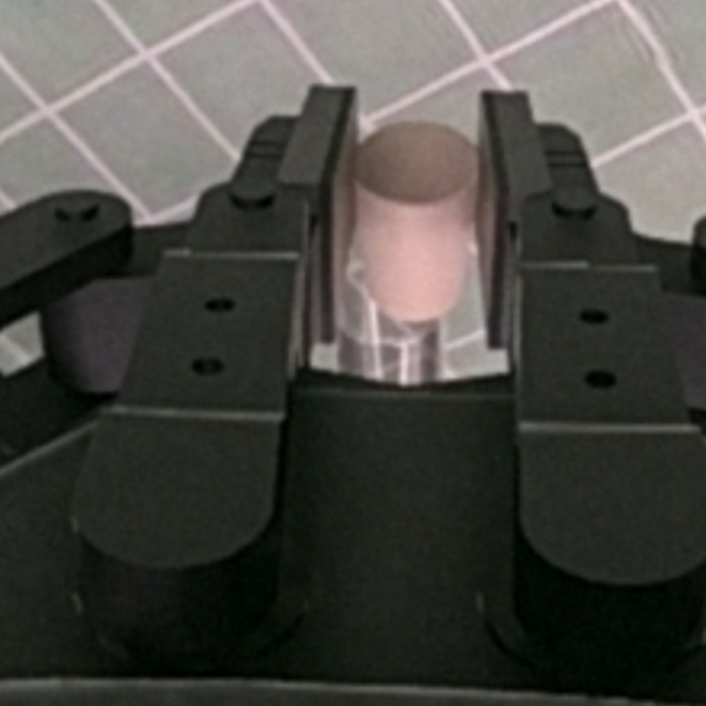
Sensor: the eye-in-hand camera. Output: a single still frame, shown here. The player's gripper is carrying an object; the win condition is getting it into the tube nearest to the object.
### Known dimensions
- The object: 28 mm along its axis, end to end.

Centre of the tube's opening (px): [388, 297]
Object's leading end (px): [414, 287]
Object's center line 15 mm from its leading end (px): [415, 222]
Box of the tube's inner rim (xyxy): [336, 260, 440, 336]
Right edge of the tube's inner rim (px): [440, 296]
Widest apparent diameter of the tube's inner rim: 105 px
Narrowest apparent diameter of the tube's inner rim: 77 px
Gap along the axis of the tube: 4.5 mm
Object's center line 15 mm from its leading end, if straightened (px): [414, 222]
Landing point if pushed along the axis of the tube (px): [414, 305]
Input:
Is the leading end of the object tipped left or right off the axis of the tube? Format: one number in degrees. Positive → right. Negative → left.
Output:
-1
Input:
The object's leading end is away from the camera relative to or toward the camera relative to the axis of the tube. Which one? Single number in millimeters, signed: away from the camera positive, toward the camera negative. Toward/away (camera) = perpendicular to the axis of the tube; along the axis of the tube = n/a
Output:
-1.8
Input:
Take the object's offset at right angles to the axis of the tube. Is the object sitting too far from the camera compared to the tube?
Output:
No
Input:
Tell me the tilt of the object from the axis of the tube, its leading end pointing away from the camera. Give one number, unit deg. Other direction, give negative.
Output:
0
